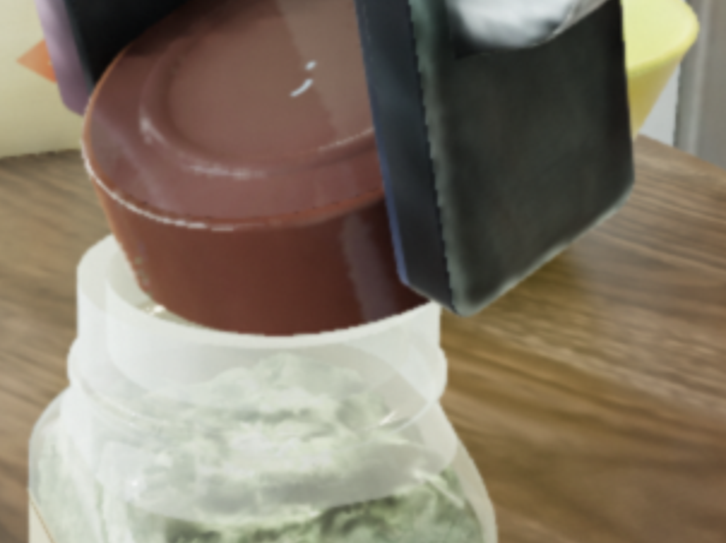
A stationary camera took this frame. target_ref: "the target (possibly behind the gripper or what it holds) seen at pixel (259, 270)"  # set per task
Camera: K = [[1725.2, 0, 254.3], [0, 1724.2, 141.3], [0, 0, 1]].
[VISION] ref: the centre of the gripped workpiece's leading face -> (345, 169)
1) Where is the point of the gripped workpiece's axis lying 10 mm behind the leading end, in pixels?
(317, 84)
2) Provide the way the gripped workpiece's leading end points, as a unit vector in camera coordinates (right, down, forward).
[0.28, 0.78, 0.55]
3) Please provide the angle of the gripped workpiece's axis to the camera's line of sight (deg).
54°
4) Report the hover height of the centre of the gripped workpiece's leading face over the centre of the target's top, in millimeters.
15.7 mm
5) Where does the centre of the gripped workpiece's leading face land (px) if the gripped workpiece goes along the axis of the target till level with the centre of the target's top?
(339, 323)
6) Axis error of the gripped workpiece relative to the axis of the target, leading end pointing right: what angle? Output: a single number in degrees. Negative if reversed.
+17
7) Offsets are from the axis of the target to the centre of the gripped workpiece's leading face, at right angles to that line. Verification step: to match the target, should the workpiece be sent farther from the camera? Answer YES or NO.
YES
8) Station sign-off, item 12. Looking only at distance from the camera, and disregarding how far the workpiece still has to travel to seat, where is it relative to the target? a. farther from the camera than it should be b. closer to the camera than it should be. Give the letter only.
b
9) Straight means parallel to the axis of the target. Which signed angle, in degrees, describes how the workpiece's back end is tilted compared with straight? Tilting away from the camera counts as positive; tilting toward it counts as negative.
-18°
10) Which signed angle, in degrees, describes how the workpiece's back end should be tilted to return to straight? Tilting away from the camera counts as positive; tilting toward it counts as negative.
+18°
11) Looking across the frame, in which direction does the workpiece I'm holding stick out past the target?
To the right.
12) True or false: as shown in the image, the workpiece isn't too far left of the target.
True
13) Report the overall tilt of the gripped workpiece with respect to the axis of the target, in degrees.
24°
